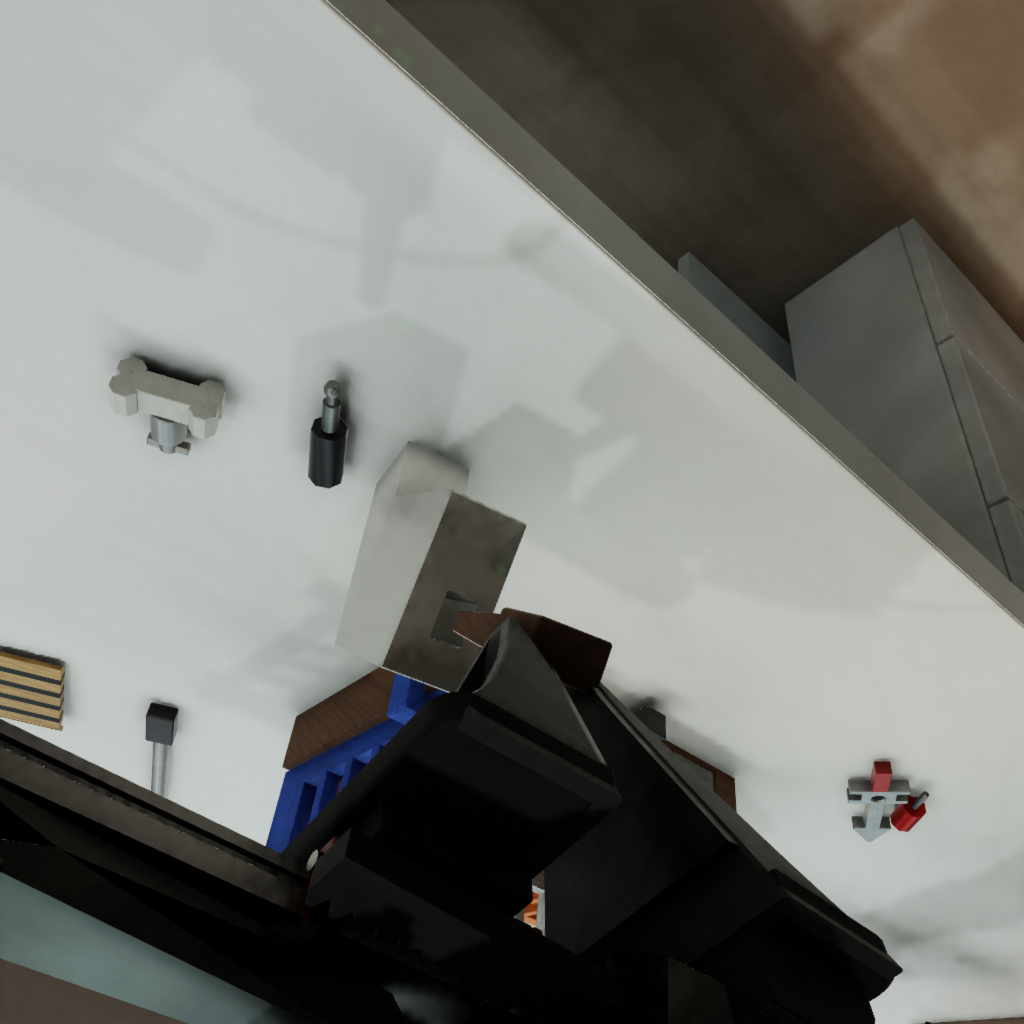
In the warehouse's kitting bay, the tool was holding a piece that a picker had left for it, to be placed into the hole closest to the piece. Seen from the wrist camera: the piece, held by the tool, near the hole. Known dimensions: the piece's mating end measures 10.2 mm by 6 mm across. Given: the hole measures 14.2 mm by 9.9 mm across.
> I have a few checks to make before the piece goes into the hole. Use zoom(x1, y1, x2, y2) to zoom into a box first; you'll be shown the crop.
zoom(370, 570, 500, 700)
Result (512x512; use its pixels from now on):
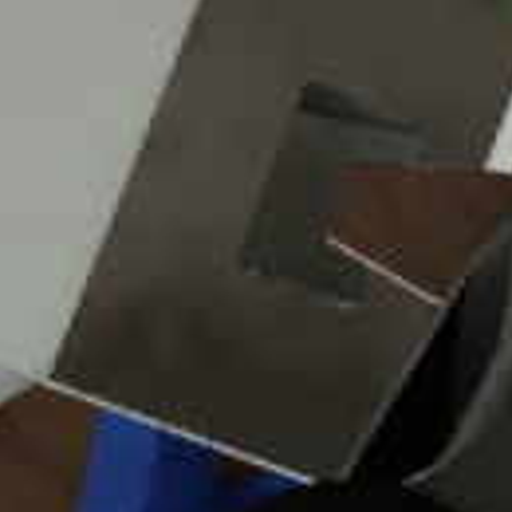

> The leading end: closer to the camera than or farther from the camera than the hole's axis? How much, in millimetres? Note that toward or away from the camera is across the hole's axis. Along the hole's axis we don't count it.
Closer, 3.5 mm

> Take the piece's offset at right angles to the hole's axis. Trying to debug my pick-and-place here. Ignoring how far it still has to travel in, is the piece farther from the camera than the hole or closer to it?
Closer
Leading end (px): (374, 212)
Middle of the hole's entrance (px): (330, 196)
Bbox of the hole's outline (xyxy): [232, 77, 427, 314]
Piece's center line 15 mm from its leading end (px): (458, 238)
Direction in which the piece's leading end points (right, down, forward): [-0.39, 0.00, 0.92]
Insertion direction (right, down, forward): [-0.39, 0.02, 0.92]
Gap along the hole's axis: 18.4 mm
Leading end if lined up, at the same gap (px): (423, 219)
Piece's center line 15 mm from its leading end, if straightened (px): (457, 233)
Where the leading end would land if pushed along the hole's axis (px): (284, 189)
